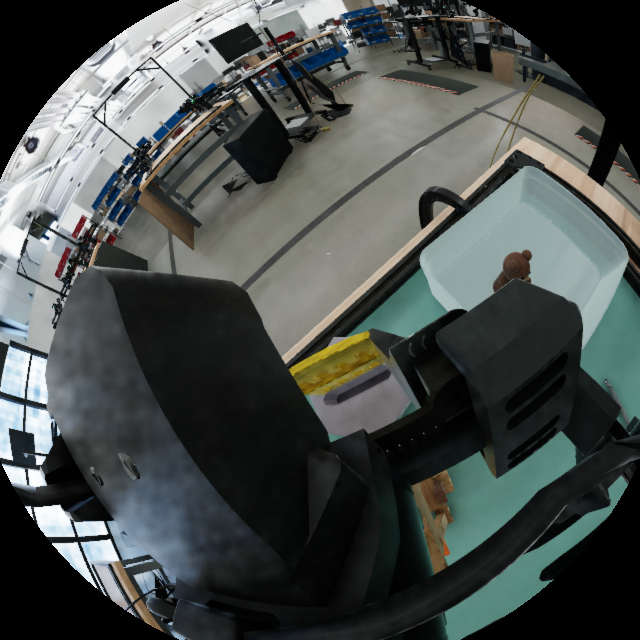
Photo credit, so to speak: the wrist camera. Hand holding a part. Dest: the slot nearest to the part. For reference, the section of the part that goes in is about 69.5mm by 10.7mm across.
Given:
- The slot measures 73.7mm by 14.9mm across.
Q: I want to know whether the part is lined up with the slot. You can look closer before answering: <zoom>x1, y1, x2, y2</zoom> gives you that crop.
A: <zoom>270, 290, 410, 430</zoom>
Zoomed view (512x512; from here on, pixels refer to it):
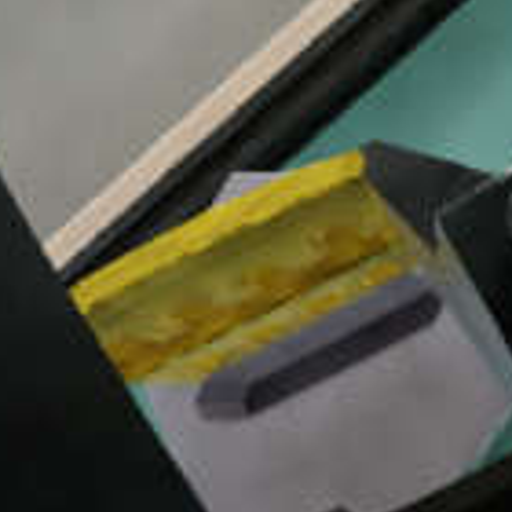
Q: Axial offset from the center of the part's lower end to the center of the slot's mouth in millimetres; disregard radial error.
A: Can't tell exactly at this size: probably 9 to 34 mm. A closer look would help.
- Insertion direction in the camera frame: [0.41, 0.31, 0.86]
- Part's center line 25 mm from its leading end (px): (278, 306)
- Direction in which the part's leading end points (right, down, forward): [0.39, 0.31, 0.87]
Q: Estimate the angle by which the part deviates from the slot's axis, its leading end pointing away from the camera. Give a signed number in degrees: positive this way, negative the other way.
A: 1
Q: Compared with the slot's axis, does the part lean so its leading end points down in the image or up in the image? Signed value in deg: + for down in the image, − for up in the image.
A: 0
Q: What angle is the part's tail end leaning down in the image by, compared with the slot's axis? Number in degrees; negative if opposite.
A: 0
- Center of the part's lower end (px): (307, 316)
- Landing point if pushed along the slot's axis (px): (323, 322)
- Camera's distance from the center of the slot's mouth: 23.4 cm
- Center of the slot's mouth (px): (316, 352)
